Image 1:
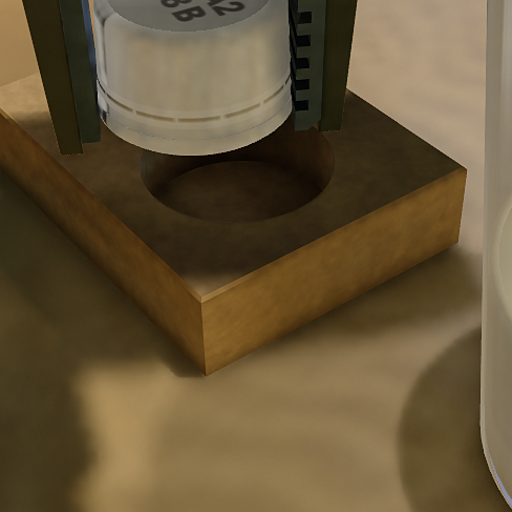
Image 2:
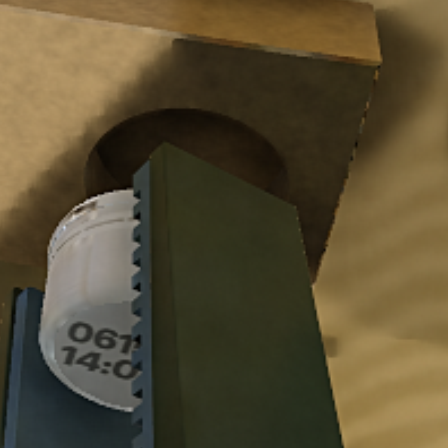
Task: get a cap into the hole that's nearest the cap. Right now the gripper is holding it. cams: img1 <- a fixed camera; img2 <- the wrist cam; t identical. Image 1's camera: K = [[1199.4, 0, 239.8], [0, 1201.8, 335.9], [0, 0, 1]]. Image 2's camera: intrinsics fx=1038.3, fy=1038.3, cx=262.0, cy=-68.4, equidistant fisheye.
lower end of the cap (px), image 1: (196, 101)
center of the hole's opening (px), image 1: (237, 161)
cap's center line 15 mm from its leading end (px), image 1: (191, 17)
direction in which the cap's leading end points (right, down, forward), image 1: [0.02, 0.72, 0.69]
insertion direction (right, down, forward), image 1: [0.03, 0.72, 0.69]
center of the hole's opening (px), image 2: (186, 188)
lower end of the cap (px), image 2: (153, 260)
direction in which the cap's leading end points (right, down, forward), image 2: [0.01, -0.47, 0.88]
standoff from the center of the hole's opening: 11.9 mm
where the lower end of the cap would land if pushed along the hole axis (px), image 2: (160, 207)
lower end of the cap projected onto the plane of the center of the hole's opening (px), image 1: (200, 162)
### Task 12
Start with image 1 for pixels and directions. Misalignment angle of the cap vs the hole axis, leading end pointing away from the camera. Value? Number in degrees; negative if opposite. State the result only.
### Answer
-0.3
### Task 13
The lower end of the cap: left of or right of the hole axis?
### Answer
left
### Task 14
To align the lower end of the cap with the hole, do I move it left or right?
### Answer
right
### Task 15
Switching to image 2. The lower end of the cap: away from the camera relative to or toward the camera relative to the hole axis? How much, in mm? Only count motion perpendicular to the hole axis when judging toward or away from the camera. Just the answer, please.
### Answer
away, 4.9 mm
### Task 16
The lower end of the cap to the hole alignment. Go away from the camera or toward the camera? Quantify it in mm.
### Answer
toward, 4.9 mm
